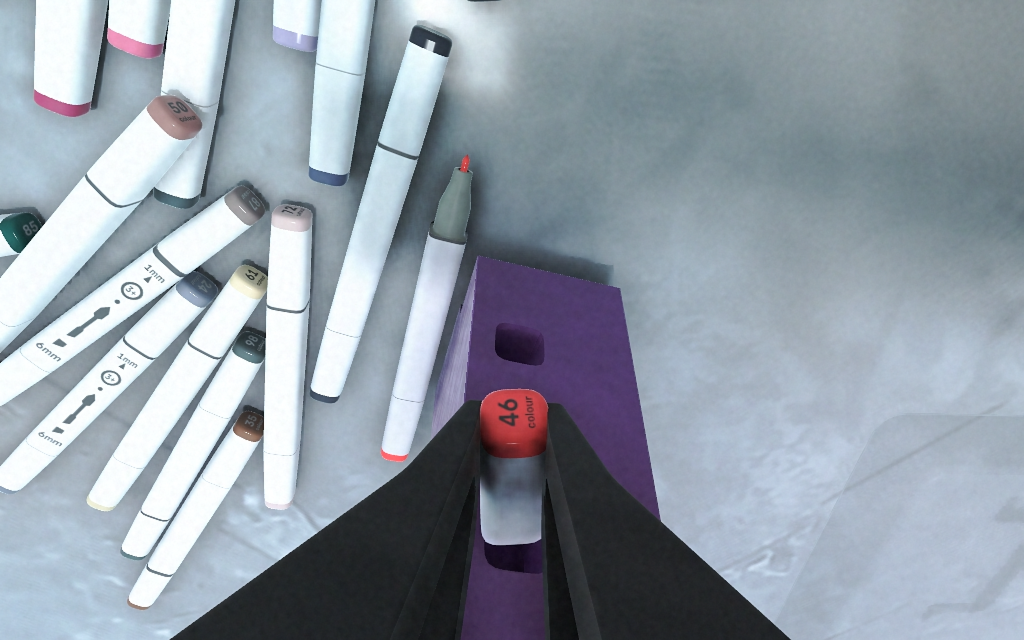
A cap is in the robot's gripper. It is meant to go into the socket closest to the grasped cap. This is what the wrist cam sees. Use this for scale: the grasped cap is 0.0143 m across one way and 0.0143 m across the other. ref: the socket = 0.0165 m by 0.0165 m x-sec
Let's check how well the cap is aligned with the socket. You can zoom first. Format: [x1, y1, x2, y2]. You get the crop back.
[360, 340, 660, 640]
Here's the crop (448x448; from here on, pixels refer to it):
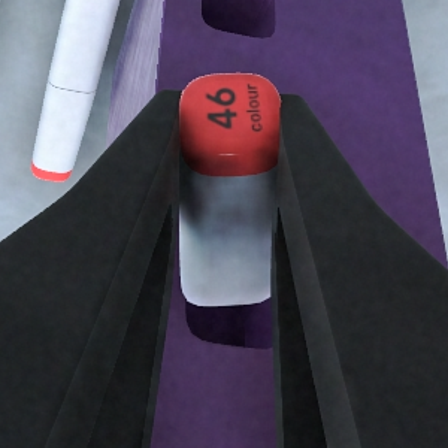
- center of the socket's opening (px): (235,294)
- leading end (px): (226,260)
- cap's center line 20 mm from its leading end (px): (228,187)
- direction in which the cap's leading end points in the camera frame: [-0.02, 0.73, 0.68]
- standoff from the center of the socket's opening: 10.4 mm
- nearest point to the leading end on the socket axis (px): (254,266)
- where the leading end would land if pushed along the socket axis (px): (209,289)
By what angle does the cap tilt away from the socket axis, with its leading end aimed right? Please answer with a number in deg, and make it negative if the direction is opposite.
15
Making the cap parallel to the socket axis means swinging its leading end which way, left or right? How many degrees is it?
15 degrees left
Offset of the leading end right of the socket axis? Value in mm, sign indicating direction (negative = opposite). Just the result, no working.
-4.4
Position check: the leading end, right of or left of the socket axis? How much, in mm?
4.4 mm left
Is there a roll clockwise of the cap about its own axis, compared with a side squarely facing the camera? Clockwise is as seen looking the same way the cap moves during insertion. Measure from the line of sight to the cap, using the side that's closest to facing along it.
no
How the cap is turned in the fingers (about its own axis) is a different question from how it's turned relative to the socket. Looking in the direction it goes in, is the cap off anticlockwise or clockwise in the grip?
anticlockwise
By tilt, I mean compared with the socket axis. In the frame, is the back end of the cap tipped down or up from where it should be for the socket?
up
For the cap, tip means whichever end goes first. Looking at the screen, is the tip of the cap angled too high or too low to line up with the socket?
Too low
